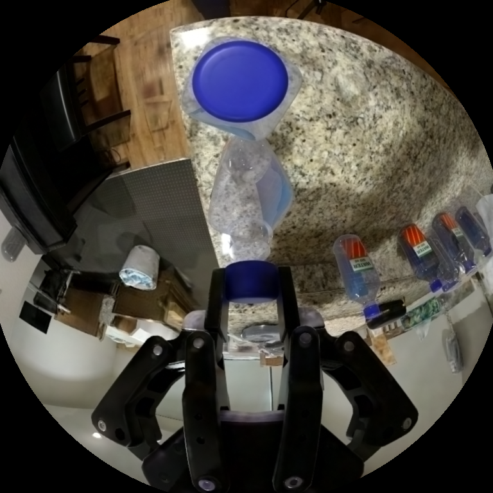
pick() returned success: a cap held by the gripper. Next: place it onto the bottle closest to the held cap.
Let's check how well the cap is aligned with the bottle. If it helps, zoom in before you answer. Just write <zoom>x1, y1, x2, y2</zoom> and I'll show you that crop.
<zoom>210, 220, 310, 320</zoom>
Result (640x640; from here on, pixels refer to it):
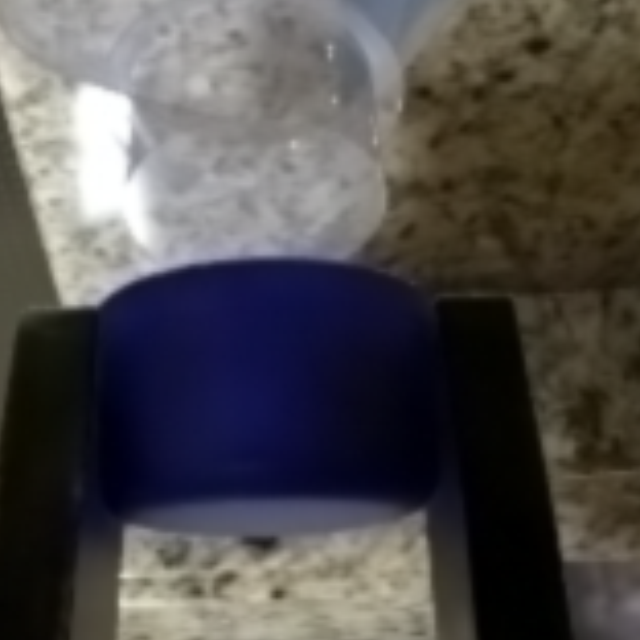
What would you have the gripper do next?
Swing the cap's rear end 15 degrees toward the camera, pivoting on its leading end. Then guide it straight on.
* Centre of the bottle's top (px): (255, 207)
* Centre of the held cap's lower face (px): (264, 317)
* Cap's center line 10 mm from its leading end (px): (267, 425)
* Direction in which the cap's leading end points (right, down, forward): [-0.02, -0.90, 0.43]
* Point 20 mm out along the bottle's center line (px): (262, 387)
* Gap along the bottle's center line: 12.7 mm
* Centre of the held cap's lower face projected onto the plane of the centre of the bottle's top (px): (259, 207)
